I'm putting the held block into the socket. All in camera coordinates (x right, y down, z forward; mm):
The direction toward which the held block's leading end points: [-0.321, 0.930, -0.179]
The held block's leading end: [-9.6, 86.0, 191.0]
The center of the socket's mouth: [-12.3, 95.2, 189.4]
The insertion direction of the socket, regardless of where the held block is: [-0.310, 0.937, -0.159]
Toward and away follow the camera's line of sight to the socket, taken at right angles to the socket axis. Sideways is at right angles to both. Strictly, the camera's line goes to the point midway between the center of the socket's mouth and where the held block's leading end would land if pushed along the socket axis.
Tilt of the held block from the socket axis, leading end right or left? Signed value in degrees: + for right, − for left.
-1
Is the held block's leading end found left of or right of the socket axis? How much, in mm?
0 mm
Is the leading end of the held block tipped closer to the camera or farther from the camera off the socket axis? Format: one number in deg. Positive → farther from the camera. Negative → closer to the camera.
-1
